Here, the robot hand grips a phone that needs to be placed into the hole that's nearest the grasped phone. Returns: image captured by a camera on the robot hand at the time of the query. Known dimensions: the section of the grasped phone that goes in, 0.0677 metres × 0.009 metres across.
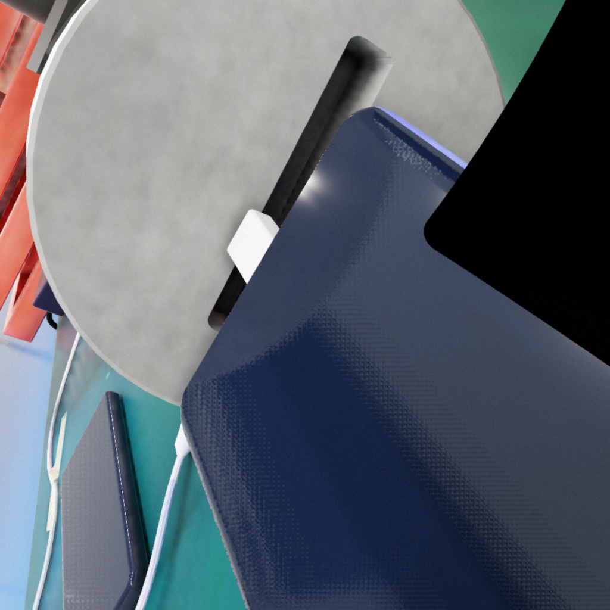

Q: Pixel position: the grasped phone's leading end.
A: (248, 232)
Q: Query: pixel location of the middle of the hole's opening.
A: (298, 194)
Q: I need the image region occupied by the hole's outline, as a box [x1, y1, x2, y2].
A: [203, 30, 395, 343]
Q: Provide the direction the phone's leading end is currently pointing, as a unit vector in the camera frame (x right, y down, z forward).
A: [-0.37, -0.54, 0.75]
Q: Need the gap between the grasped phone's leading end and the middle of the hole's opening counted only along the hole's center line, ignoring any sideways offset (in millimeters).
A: 1.5 mm
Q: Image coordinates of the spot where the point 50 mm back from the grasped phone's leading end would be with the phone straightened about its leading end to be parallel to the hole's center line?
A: (342, 310)
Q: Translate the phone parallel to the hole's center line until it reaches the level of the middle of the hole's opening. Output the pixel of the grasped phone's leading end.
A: (246, 230)
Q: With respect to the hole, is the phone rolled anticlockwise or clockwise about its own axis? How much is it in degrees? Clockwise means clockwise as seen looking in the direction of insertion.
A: Anticlockwise, 2.4°
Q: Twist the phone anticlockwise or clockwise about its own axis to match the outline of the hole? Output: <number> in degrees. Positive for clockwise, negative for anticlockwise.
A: 2.4
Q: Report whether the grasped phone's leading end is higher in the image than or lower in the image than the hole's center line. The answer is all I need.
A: Lower
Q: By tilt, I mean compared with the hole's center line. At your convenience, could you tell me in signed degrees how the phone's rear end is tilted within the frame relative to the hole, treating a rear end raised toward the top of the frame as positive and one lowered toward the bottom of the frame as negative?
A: -14.2°
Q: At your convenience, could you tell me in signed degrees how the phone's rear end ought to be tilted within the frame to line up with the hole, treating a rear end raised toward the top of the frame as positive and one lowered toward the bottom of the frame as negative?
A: +14.2°
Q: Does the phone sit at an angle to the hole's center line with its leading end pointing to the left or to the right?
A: Left
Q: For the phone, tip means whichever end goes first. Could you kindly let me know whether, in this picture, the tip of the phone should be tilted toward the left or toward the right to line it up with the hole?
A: The tip should be tilted toward the right.
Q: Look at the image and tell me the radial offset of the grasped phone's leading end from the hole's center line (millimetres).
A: 13.9 mm
